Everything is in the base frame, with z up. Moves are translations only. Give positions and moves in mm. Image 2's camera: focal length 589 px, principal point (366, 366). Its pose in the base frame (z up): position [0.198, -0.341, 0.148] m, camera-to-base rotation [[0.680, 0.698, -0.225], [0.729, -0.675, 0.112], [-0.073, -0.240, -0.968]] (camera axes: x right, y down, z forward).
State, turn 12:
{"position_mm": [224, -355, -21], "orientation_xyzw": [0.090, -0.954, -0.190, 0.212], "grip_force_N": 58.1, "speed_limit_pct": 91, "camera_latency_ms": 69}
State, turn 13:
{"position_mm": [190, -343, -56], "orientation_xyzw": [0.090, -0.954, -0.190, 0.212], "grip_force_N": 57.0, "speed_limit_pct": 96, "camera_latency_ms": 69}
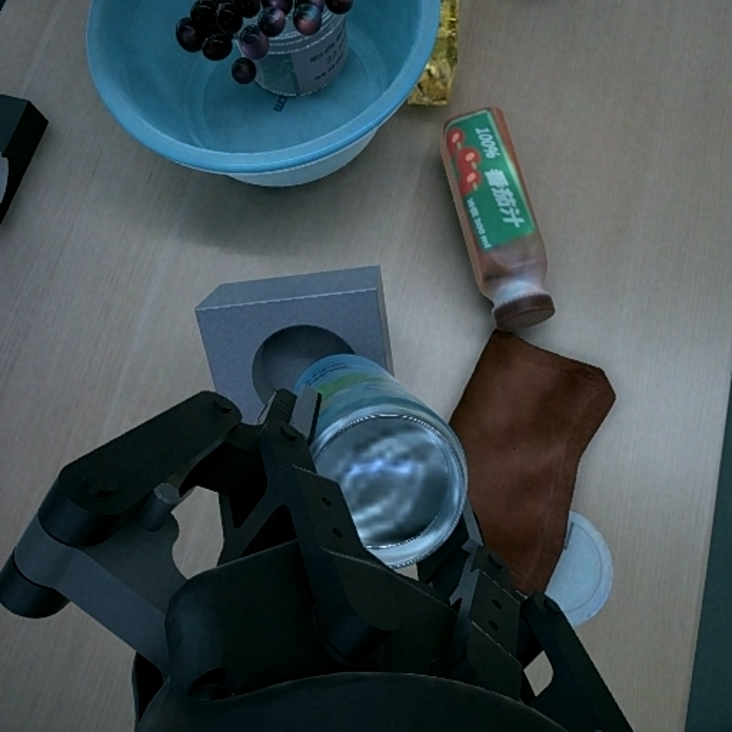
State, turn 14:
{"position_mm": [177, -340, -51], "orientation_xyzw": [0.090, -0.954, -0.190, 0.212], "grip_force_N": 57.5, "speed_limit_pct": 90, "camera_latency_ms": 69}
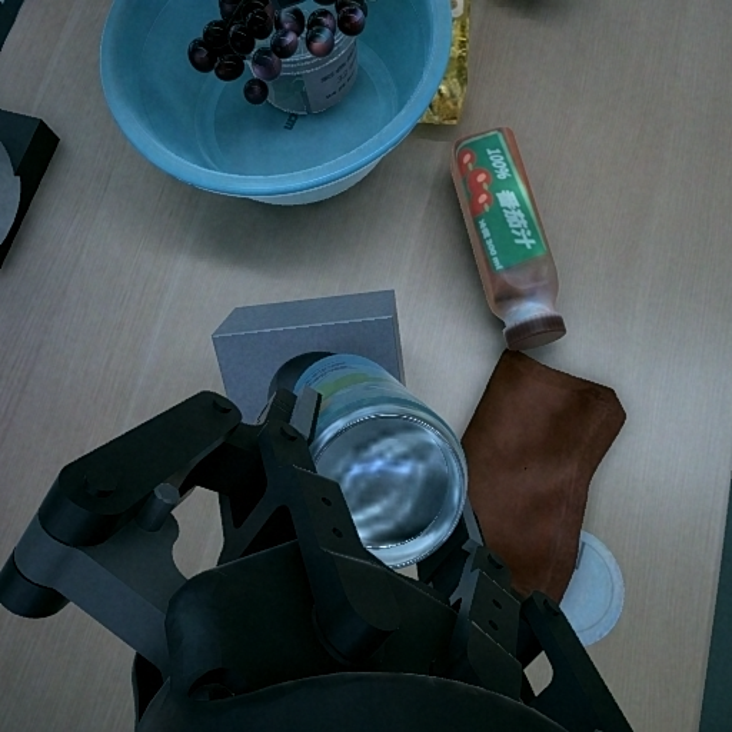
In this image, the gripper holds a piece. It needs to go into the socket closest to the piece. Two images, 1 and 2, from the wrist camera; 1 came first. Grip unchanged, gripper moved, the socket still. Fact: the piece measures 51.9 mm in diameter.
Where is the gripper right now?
[177, -340, -51]
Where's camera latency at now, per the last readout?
69 ms
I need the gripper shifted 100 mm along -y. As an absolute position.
[177, -440, -51]
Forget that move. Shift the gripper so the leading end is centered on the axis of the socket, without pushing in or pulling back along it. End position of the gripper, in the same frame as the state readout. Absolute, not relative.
[171, -352, -54]
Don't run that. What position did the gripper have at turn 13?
[190, -343, -56]
